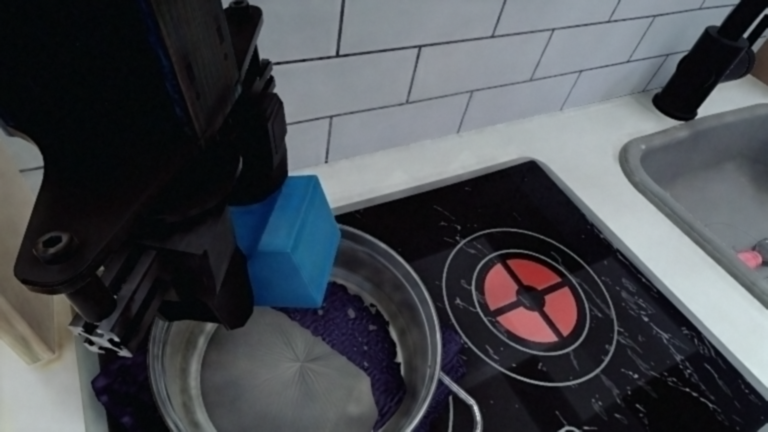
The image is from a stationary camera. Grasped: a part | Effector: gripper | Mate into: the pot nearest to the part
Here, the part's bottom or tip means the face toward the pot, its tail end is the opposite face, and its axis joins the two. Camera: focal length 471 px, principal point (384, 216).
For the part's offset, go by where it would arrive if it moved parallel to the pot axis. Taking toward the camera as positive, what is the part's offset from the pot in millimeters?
-14.8 mm
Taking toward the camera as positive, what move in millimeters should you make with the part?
14.8 mm
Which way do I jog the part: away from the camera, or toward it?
toward
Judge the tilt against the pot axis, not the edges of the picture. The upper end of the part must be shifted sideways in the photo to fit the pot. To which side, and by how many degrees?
Right, 20°
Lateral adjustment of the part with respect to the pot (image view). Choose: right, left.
Right
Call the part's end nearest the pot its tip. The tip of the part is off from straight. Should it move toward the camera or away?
away
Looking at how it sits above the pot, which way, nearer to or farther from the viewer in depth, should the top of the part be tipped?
Toward the viewer
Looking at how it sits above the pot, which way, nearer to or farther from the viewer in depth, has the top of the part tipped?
Away from the viewer
